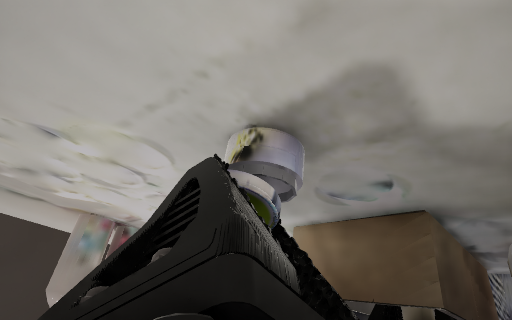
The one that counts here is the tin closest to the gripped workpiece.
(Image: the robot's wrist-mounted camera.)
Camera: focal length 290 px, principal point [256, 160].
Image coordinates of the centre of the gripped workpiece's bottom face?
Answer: [235, 200]

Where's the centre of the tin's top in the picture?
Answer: [260, 190]

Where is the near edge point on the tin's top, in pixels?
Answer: [264, 174]

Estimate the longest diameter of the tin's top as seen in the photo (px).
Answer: 72 px

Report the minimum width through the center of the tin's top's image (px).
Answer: 29 px

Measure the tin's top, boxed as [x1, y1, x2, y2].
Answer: [224, 174, 296, 204]

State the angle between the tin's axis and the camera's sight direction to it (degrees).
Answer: 66.8°

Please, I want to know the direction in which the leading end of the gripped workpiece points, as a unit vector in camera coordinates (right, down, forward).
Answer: [0.15, -0.67, 0.72]

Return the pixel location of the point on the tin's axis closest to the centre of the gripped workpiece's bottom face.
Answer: [257, 208]

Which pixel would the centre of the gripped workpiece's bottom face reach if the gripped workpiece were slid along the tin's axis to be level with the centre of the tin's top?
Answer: [238, 182]

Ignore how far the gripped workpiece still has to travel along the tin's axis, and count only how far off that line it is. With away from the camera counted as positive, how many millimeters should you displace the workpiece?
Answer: 5.1 mm

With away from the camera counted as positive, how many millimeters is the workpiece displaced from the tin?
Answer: -5.1 mm

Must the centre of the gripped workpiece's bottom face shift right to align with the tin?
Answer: yes

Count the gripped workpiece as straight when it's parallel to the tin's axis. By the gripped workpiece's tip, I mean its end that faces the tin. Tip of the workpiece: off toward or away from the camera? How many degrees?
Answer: Away, 17.4°

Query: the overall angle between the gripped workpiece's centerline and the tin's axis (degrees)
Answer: 17.6°
